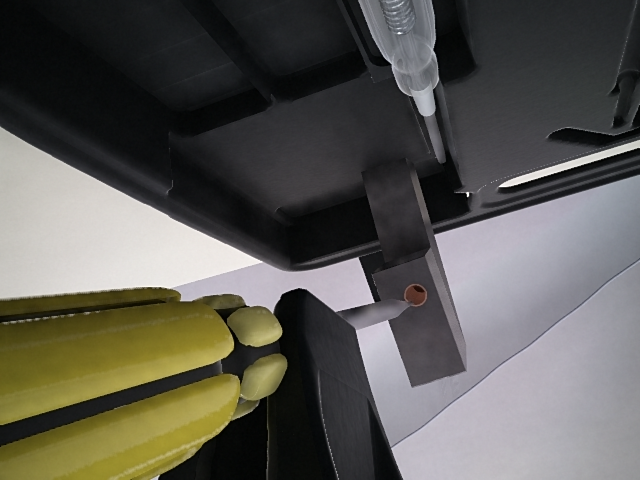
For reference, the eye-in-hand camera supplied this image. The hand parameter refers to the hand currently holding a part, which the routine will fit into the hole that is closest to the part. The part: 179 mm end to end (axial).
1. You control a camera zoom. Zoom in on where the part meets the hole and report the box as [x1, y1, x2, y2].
[330, 260, 430, 360]
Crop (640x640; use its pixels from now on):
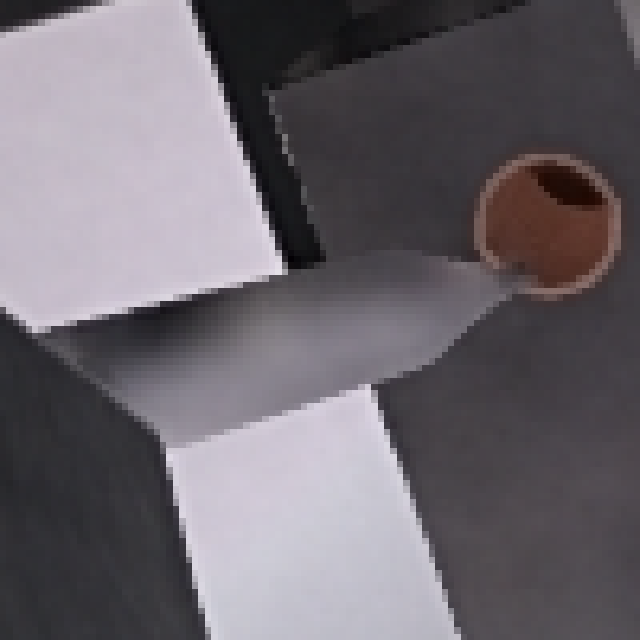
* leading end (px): (479, 287)
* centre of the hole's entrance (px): (547, 225)
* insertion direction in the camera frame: [0.21, -0.06, 0.98]
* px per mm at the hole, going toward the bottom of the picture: 22.3
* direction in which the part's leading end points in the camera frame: [0.39, 0.01, 0.92]
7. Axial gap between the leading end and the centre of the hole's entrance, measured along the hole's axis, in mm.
Unclear when looking along the axis: probably 0 to 10 mm. A look from the side would settle it.
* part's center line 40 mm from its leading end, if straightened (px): (376, 468)
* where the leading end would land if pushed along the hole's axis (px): (490, 266)
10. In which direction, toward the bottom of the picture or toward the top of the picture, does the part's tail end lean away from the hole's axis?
up
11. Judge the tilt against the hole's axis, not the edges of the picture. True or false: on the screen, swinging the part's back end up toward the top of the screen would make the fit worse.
True
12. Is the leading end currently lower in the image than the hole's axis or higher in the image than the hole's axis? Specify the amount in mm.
lower, 1.9 mm
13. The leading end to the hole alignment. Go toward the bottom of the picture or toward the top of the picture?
up
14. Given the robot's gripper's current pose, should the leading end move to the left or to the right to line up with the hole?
right
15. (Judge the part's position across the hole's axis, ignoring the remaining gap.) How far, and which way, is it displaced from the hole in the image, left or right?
2.5 mm left
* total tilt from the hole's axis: 11°
